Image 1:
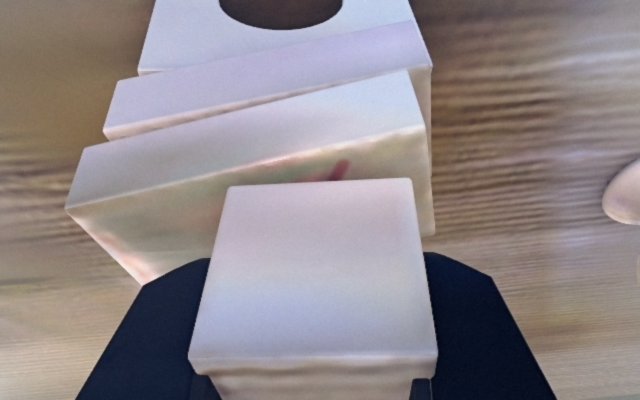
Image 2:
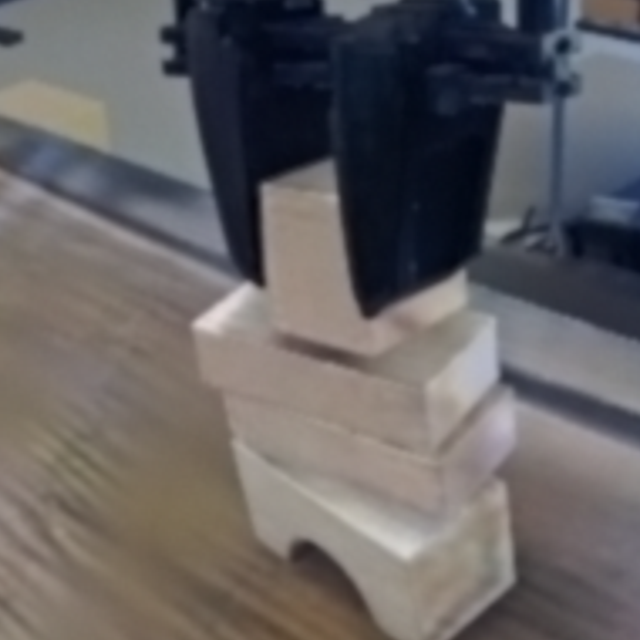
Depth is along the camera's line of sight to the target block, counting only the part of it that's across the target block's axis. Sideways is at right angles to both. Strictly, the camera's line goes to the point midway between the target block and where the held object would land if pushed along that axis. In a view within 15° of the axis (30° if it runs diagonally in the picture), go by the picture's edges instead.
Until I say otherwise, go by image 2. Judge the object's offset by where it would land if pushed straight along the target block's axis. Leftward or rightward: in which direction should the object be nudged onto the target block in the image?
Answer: Leftward
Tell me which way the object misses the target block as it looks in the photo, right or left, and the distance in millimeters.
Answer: Right, 6.4 millimeters
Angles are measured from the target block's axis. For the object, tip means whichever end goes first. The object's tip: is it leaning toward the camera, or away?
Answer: toward
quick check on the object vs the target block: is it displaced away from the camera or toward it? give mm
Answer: toward the camera, 8.3 mm
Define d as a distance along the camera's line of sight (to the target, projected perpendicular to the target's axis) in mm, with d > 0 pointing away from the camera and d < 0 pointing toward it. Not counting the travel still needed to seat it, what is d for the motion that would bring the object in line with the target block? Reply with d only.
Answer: 8.3
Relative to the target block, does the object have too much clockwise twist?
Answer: Yes.
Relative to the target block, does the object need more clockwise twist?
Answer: No.
